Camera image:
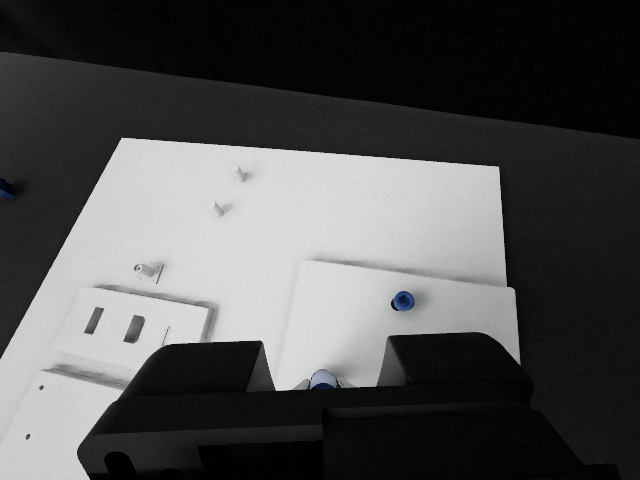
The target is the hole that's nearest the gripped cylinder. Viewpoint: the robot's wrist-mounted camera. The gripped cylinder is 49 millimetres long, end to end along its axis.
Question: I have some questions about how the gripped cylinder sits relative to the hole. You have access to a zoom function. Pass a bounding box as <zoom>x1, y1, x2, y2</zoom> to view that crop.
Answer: <zoom>260, 330, 360, 430</zoom>
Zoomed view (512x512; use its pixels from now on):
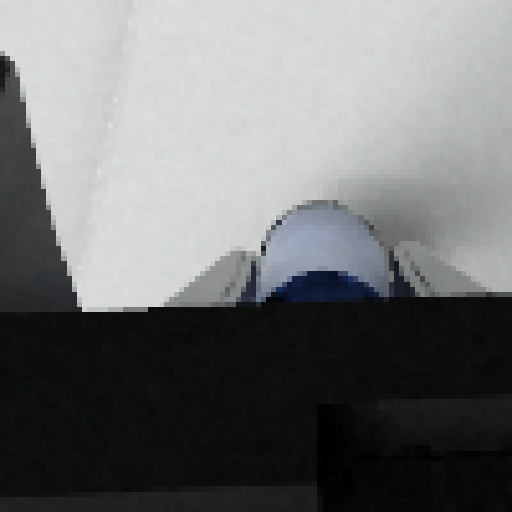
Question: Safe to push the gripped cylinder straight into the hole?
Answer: Not yet. Swing the gripped cylinder's tail end 6° left and 2° up in the image, pivoting on its leading end. Then push it straight in.
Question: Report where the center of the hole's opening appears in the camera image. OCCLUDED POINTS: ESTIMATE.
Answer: x=321, y=274
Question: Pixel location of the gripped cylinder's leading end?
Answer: x=324, y=274
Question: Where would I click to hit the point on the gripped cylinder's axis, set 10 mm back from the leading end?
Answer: x=325, y=288
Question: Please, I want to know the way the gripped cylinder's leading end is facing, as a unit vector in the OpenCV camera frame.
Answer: [0.01, 0.33, 0.94]
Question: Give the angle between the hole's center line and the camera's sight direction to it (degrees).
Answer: 8
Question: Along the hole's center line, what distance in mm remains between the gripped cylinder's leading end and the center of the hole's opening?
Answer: Unclear when looking along the axis: about 0 to 7 mm. A look from the side would settle it.
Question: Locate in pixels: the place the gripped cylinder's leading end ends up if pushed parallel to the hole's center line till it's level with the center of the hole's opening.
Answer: x=325, y=273
